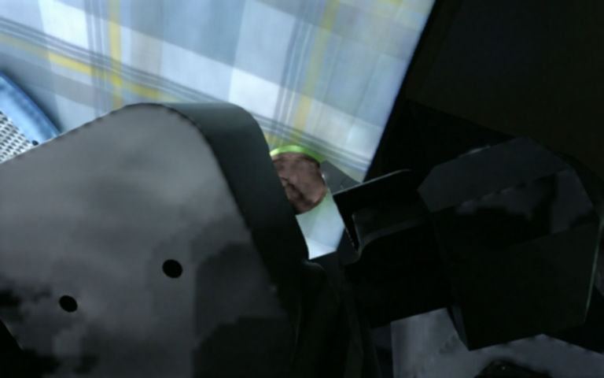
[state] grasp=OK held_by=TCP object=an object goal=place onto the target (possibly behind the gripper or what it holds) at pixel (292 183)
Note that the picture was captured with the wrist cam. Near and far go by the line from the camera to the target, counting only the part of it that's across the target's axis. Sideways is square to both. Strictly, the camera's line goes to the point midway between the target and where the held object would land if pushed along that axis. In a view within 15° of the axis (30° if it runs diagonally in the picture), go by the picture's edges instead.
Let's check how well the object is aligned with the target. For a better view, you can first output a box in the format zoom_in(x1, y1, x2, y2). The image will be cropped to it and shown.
zoom_in(210, 90, 360, 240)
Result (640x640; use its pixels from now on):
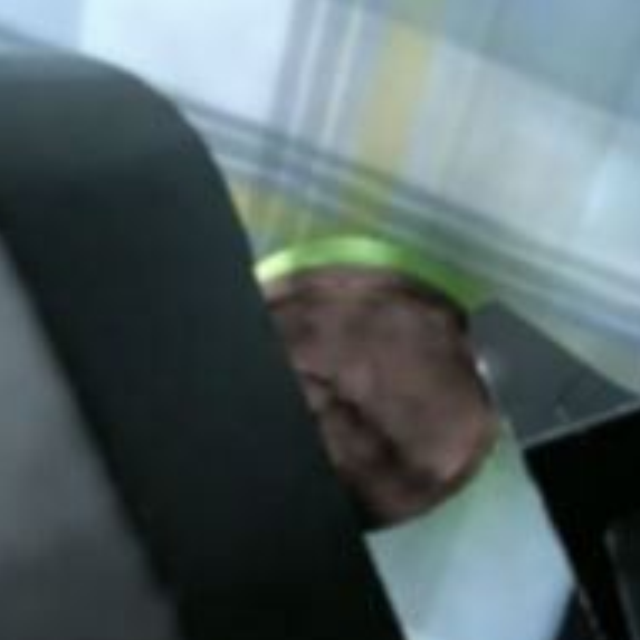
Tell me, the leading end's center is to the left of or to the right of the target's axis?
Left
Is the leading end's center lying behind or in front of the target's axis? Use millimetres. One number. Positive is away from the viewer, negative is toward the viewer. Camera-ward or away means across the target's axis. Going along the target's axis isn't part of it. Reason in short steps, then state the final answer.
Leading end at (340, 394), target at (352, 397)
Gap along the axis ≈ 6.2 mm
Pushed straight on, it lands at (349, 372)
Its miss has a component of 22.3 px toward the viewer
Scale that way ≈ 6.01 px/mm
Offset = 22.3 / 6.01 = 3.7 mm
Final answer: -3.7
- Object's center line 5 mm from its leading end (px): (339, 413)
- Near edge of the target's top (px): (407, 269)
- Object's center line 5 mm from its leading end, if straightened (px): (332, 412)
